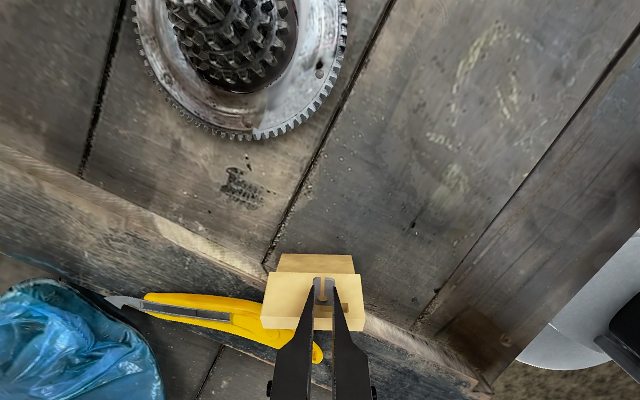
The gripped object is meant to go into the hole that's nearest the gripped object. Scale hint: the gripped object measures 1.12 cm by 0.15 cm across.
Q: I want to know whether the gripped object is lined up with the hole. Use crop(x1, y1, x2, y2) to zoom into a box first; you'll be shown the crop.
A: crop(280, 250, 380, 350)
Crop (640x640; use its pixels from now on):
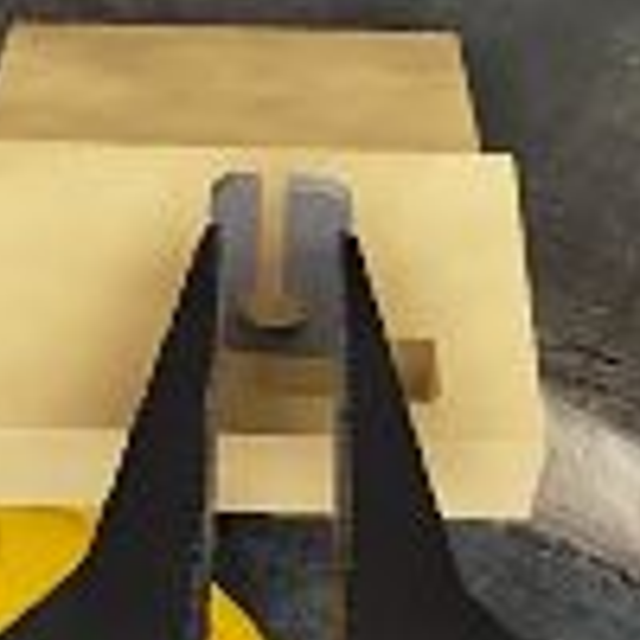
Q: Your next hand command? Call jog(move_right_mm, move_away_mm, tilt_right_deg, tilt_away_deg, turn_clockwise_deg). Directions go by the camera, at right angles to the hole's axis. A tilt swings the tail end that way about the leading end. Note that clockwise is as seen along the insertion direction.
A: jog(5.7, -0.3, 2, -11, -4)
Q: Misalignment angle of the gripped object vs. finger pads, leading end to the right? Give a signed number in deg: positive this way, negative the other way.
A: +0.2
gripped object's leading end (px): (279, 349)
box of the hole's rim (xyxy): [254, 333, 440, 401]
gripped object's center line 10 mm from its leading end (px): (280, 263)
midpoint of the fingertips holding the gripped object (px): (281, 220)
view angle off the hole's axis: 27.7 degrees
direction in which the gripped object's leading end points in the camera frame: [0.00, 0.88, 0.48]
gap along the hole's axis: 1 mm
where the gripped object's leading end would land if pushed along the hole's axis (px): (278, 356)
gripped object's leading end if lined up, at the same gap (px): (347, 359)
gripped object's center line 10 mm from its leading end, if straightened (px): (281, 284)
